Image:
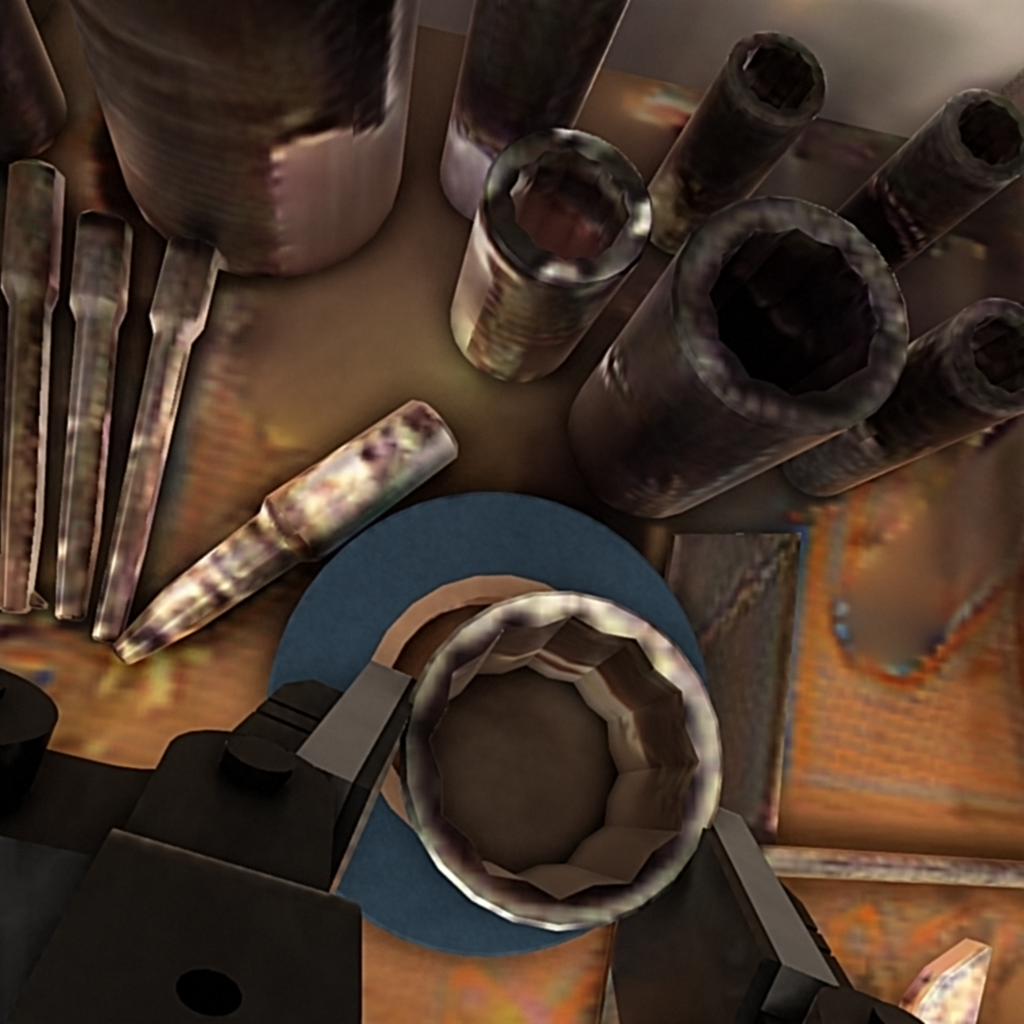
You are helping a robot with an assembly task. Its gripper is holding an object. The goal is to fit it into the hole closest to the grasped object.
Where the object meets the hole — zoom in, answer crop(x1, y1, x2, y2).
crop(200, 464, 760, 1024)
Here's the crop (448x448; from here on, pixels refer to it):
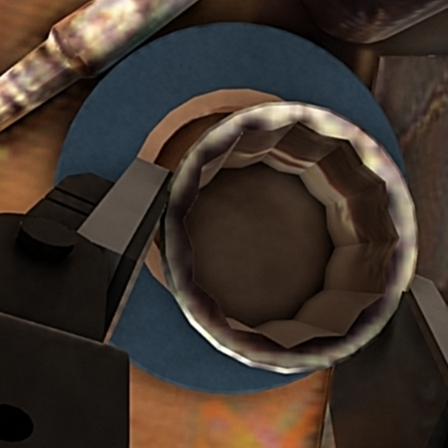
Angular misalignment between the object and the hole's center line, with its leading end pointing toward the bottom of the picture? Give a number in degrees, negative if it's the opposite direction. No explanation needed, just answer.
+6
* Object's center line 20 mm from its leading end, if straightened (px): (274, 251)
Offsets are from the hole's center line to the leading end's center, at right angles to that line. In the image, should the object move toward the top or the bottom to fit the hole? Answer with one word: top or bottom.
top
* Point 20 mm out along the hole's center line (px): (262, 197)
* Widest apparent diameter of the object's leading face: 186 px
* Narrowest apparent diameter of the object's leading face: 177 px
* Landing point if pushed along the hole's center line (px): (245, 243)
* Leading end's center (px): (249, 244)
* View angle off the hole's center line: 11°
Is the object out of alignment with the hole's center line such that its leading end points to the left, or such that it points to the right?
Right
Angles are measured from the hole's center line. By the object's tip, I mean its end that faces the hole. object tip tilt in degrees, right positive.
3
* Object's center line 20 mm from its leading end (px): (267, 238)
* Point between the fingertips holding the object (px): (254, 296)
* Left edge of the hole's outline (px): (145, 198)
